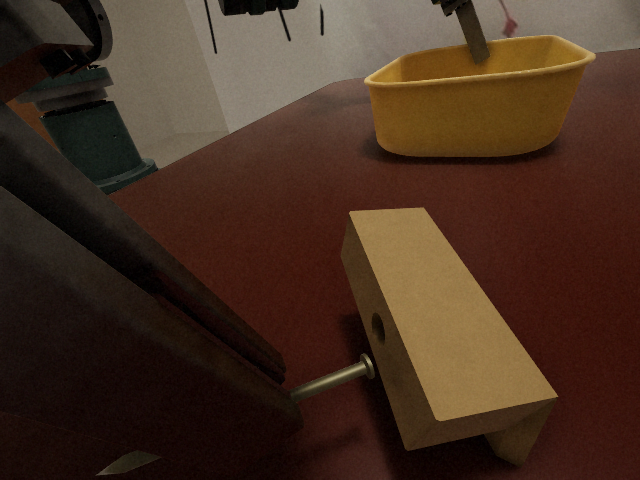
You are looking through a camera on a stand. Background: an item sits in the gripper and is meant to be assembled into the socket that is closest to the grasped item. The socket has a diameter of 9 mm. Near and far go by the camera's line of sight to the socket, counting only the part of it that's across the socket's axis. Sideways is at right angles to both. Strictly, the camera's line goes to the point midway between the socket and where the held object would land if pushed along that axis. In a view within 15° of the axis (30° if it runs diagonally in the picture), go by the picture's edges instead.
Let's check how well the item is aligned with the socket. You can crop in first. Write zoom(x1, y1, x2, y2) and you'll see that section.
zoom(240, 250, 450, 460)
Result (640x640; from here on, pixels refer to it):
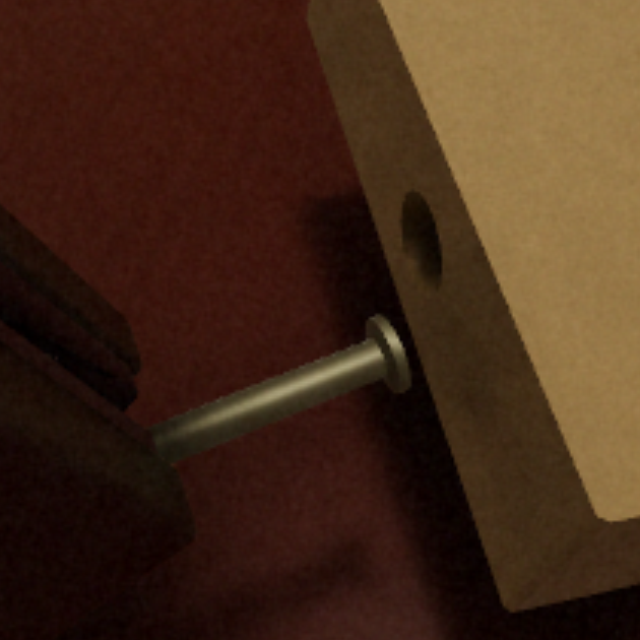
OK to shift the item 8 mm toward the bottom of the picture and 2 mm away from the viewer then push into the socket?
No. That move goes the wrong way. Tilt the item's back end 11° toward the top of the picture, pivoting on its leading end. Shift the item 8 mm toward the top of the picture and 2 mm away from the viewer. Then guide it straight in.
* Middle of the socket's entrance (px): (420, 242)
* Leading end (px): (392, 351)
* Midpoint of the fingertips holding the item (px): (56, 483)
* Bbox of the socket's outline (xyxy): [400, 190, 442, 297]
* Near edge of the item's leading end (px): (404, 352)
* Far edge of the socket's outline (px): (403, 247)
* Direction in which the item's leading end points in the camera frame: [0.93, -0.25, 0.26]
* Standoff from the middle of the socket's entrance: 5 mm
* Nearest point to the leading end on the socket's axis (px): (365, 250)
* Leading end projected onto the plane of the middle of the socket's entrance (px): (450, 342)
